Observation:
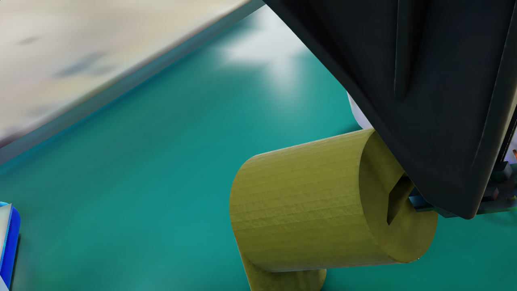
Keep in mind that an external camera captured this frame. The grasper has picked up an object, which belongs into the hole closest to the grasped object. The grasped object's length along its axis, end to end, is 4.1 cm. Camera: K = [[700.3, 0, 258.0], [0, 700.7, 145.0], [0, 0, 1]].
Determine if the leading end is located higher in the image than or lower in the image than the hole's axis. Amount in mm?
Lower, 1.1 mm
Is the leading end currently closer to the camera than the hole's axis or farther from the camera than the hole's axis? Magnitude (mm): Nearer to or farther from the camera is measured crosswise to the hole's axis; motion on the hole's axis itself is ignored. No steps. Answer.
Farther, 6.6 mm
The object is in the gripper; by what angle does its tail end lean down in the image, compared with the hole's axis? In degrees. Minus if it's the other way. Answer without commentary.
0
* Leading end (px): [417, 193]
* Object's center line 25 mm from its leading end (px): [504, 181]
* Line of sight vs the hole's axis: 57 deg
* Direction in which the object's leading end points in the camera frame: [-0.71, 0.17, 0.68]
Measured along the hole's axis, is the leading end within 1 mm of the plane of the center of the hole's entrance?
Yes
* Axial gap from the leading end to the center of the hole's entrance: 0.7 mm
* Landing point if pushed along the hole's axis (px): [415, 194]
